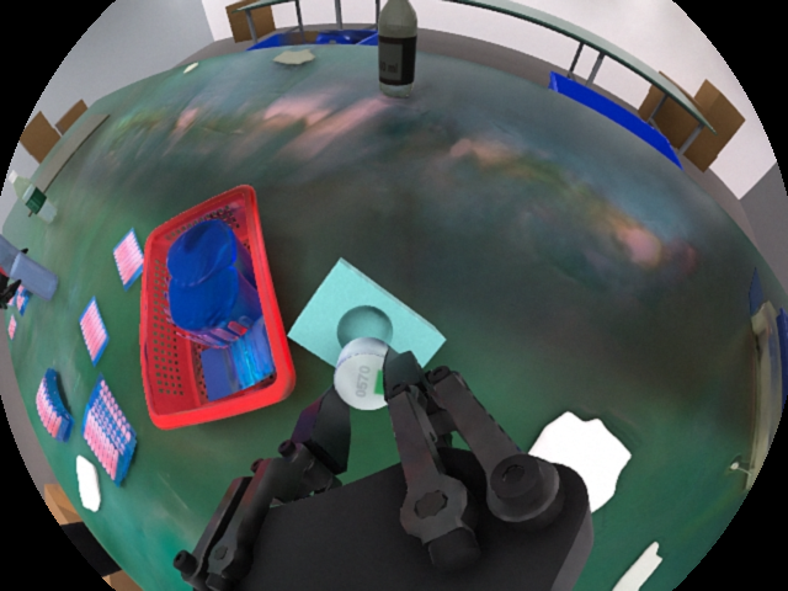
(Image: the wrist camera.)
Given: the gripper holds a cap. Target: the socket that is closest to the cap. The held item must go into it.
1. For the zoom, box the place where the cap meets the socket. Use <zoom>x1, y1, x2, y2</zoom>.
<zoom>300, 270, 430, 400</zoom>
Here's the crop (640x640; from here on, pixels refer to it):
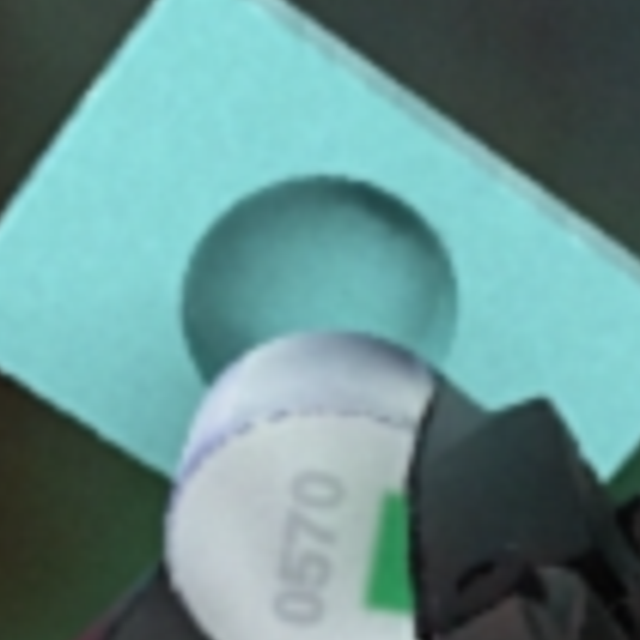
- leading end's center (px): x=334, y=465
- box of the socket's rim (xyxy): [179, 175, 458, 436]
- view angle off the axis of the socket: 20 degrees
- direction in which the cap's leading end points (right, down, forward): [-0.05, -0.18, 0.98]
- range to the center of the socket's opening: 17.2 cm
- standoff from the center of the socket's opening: 24 mm
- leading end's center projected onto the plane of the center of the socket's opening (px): x=320, y=380

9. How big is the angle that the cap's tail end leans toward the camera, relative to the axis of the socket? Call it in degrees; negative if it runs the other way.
3

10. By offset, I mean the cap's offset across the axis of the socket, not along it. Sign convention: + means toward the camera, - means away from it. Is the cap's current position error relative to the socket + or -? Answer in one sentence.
The error is -.

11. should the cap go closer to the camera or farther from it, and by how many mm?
closer to the camera, 9 mm

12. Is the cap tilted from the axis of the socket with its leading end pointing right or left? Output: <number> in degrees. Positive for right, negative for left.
6

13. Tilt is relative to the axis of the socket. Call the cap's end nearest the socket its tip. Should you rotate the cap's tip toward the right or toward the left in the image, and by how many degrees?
Toward the left, 6°
